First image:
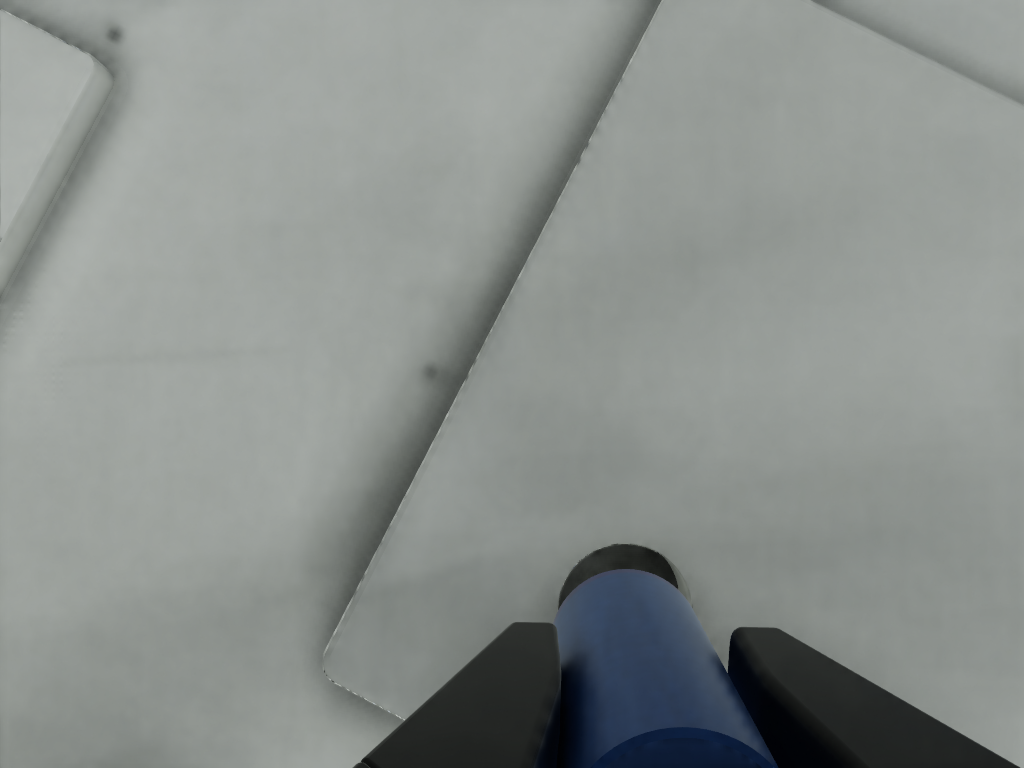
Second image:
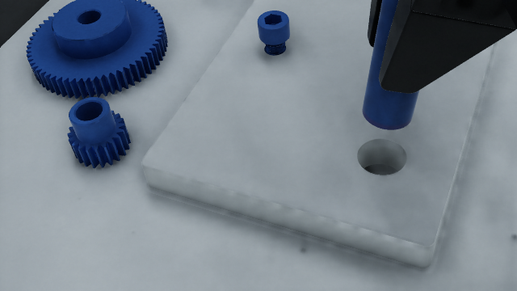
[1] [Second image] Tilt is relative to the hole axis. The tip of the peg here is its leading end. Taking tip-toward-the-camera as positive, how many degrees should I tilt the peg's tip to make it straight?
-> -2 degrees

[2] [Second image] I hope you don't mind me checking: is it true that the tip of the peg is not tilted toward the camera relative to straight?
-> No

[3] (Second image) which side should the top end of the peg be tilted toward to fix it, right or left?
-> left

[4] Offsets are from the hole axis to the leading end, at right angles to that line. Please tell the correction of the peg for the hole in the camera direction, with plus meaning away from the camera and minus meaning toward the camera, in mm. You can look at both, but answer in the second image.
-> +1.5 mm

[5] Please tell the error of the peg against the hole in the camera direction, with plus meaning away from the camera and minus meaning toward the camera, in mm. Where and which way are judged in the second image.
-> -1.5 mm

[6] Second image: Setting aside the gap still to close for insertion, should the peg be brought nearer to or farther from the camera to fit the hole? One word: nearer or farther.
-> farther
